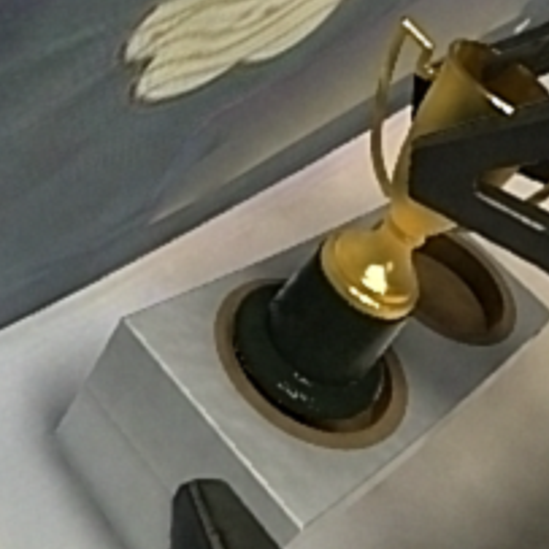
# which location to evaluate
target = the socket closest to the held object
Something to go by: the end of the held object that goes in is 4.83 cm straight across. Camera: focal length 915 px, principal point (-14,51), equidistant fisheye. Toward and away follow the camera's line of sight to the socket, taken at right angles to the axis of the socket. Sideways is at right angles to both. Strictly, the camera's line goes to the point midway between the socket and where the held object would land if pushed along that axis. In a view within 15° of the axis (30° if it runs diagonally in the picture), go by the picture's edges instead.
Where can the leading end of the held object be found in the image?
(308,350)
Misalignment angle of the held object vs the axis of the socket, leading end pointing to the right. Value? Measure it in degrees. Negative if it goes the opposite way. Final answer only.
-2
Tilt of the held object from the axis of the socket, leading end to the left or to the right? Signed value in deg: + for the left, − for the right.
2
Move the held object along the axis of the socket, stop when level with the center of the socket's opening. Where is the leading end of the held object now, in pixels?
(302,358)
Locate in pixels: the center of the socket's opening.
(314,358)
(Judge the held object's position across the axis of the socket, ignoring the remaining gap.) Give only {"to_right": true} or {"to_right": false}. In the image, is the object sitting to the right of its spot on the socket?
{"to_right": false}
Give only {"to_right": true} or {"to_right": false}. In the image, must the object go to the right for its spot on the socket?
{"to_right": true}
